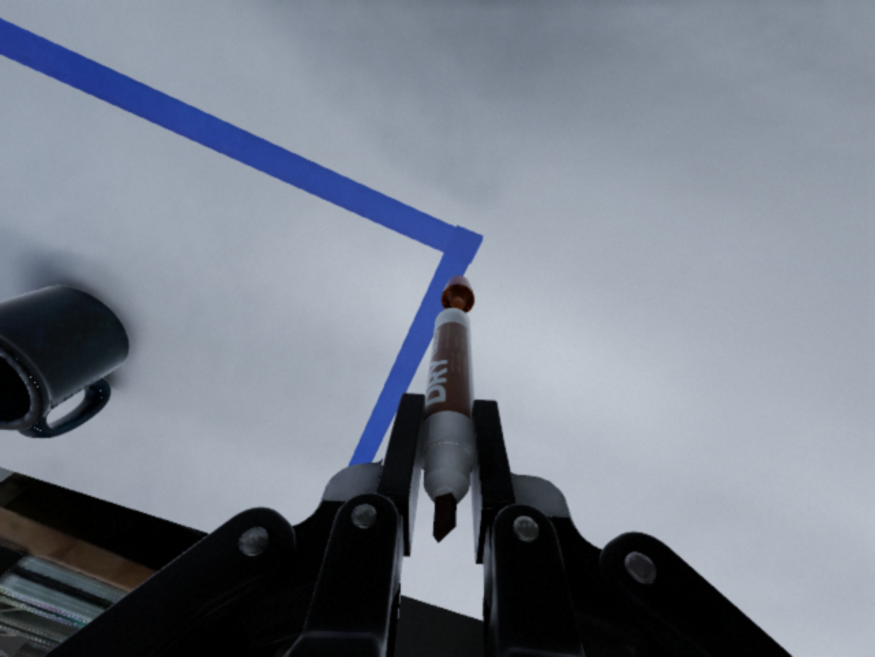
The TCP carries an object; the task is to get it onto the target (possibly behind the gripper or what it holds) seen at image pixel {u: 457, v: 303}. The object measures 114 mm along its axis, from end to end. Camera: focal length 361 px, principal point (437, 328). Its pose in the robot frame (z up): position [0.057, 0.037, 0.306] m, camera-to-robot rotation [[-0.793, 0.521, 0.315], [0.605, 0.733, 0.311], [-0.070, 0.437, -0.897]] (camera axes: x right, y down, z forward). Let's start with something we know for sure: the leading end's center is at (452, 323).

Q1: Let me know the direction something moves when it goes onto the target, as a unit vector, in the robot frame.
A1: [0.00, 0.00, -1.00]
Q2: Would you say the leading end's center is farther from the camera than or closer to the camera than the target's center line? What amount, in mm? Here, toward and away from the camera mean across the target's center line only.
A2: Farther, 3.3 mm
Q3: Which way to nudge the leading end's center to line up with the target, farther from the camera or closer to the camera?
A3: Closer
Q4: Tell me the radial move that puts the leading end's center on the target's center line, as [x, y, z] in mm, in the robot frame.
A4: [-3.6, -1.3, 0.0]
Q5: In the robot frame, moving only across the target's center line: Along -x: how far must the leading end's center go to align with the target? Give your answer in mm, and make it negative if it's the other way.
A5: 3.6
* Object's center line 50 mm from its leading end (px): (450, 377)
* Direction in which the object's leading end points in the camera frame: [0.05, -0.42, 0.90]
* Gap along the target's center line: 19.3 mm
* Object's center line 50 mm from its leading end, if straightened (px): (448, 379)
